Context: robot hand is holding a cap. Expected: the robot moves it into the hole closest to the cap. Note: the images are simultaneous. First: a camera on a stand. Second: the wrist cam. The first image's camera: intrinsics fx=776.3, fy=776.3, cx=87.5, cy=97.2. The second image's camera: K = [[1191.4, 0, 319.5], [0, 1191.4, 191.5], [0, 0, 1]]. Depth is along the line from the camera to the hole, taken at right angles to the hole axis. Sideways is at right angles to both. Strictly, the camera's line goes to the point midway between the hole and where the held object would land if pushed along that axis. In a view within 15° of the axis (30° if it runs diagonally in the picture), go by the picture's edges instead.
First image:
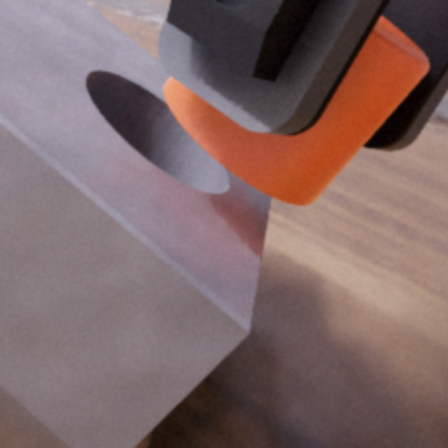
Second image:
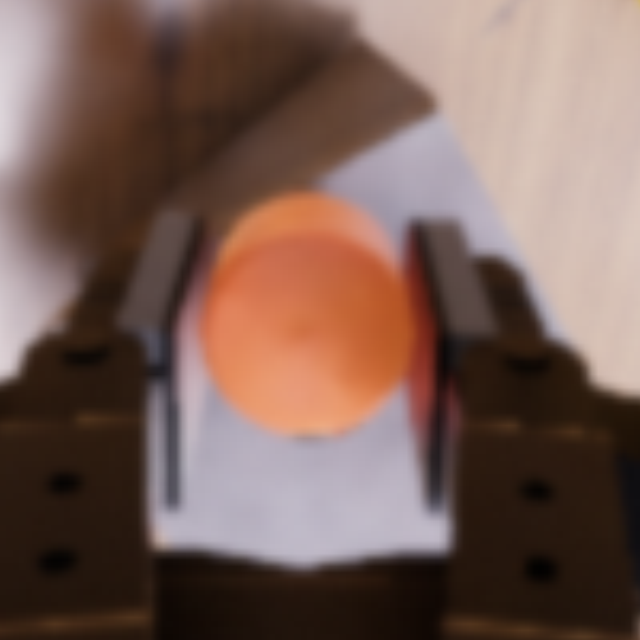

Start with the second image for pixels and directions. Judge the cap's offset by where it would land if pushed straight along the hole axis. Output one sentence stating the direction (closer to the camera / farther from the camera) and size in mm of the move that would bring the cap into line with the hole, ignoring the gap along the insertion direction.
Move it 12 mm farther from the camera.
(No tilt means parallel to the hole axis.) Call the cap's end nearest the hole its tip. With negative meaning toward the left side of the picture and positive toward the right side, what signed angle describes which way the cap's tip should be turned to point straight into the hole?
+3.3°
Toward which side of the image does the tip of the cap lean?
Left
